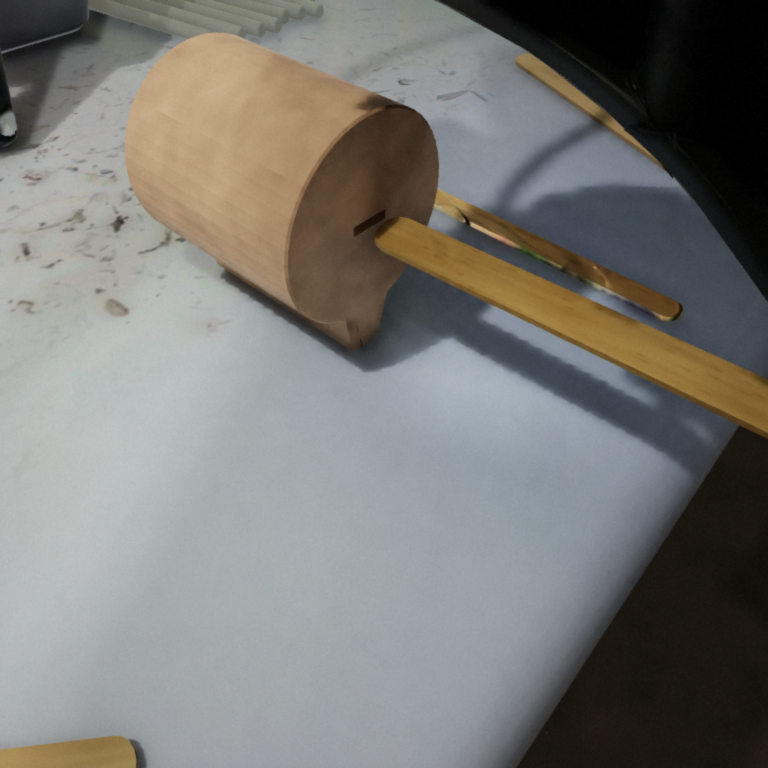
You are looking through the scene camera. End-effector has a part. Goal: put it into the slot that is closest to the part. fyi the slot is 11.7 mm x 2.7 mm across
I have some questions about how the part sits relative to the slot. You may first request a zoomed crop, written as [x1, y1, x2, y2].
[340, 170, 530, 360]
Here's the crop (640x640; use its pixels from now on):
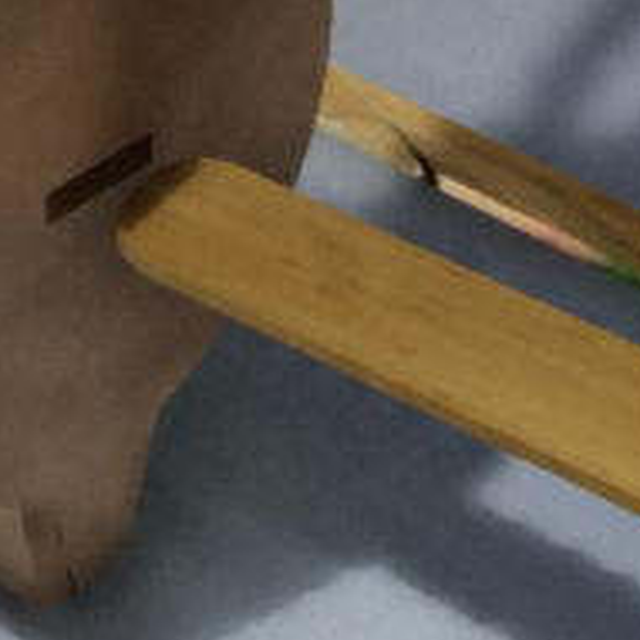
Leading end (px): x=137, y=194
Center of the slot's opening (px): x=100, y=177
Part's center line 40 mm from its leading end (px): x=605, y=413
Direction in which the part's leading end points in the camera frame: [-0.77, -0.46, 0.45]
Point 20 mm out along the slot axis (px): x=313, y=290
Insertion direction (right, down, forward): [-0.75, -0.49, 0.43]
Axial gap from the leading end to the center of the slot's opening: 3.3 mm
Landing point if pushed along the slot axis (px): x=104, y=177
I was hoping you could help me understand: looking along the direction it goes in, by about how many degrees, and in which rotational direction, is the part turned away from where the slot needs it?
15° counterclockwise
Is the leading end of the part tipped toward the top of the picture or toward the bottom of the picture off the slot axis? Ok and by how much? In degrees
Down, 2 degrees
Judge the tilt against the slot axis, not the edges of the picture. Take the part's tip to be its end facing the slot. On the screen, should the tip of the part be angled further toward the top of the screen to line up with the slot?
Yes
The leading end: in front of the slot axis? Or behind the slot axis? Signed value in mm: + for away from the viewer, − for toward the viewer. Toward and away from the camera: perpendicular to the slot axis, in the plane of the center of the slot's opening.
0.4
